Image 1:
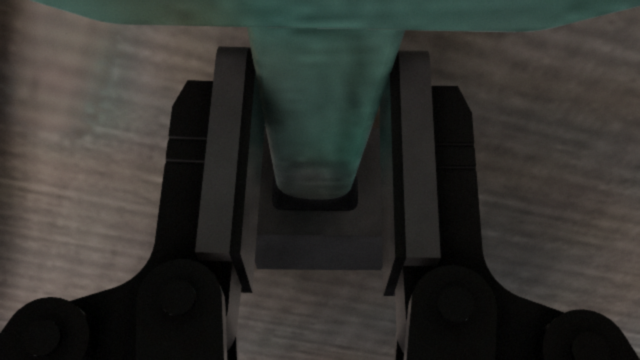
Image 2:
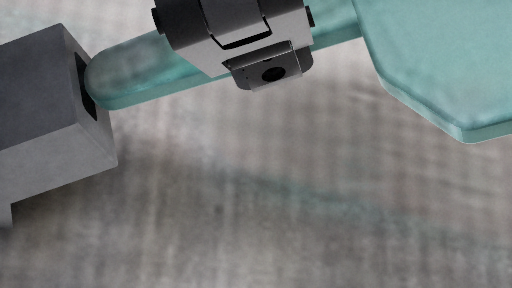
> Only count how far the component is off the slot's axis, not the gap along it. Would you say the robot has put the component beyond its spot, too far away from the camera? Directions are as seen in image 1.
Yes
